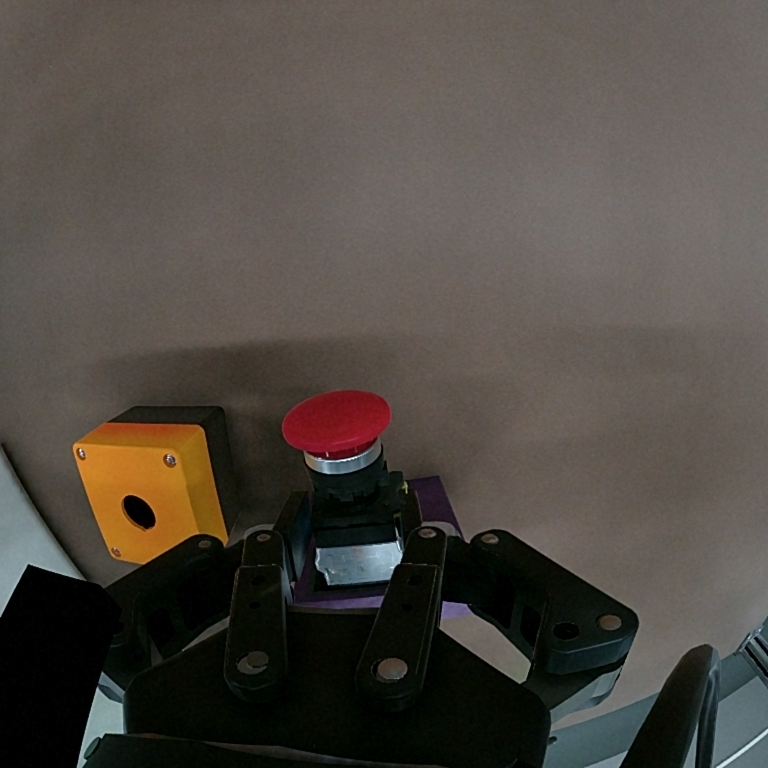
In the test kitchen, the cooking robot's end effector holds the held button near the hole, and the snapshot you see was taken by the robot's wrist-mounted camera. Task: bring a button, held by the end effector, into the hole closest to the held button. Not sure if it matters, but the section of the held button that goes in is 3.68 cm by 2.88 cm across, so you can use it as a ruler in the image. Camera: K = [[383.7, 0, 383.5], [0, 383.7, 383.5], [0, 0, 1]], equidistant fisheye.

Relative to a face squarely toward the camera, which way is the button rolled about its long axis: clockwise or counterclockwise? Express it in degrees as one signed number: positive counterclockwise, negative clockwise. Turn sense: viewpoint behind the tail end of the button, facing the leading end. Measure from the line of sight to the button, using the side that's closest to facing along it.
-8

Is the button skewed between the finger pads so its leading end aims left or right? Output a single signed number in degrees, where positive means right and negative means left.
5

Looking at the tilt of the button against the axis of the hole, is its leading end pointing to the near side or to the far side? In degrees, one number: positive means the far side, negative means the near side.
6

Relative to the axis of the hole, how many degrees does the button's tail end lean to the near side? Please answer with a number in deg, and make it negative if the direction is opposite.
6

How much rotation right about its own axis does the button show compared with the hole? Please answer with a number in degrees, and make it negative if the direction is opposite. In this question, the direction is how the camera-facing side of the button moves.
-1

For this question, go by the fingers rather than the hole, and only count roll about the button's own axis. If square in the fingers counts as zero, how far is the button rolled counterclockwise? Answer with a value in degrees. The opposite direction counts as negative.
2
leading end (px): [365, 562]
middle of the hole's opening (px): [356, 565]
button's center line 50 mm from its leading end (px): [347, 475]
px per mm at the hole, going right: 2.2
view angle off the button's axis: 42°
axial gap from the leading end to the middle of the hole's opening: 2 mm
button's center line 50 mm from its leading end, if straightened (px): [347, 468]
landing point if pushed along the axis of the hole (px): [365, 564]
